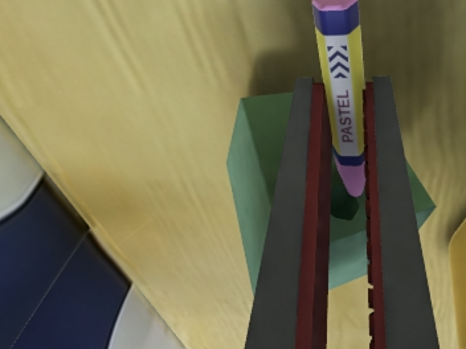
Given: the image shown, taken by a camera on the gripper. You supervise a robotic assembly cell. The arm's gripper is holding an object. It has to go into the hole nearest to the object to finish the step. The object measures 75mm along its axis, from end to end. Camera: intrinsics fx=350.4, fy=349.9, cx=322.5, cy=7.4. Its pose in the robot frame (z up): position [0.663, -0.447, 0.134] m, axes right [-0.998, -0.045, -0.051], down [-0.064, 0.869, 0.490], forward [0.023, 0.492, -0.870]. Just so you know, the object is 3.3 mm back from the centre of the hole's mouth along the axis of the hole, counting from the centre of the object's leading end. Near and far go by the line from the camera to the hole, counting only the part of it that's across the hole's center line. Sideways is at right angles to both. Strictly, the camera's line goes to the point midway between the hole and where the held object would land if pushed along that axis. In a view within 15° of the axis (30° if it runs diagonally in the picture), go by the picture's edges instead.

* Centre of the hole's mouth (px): (342, 202)
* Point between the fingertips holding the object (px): (346, 106)
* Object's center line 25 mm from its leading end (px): (350, 139)
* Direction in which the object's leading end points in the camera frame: [0.11, 0.88, 0.47]
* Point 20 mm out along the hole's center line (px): (361, 166)
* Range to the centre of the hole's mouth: 13.7 cm

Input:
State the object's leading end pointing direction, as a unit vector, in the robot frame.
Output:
[-0.16, 0.99, 0.02]

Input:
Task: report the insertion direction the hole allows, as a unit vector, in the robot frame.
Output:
[0.23, 0.97, 0.00]

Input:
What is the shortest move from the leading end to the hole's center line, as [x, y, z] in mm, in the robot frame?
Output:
[3.7, -0.9, 3.2]

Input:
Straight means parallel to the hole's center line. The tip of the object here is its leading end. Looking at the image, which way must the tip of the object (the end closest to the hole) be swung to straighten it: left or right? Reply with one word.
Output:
left

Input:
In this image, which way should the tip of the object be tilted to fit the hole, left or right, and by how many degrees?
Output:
Left, 20.3 degrees

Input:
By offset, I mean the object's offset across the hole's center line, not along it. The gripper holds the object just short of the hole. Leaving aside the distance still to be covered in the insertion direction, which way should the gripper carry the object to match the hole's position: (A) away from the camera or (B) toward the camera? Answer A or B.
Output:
B
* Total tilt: 22.2 degrees
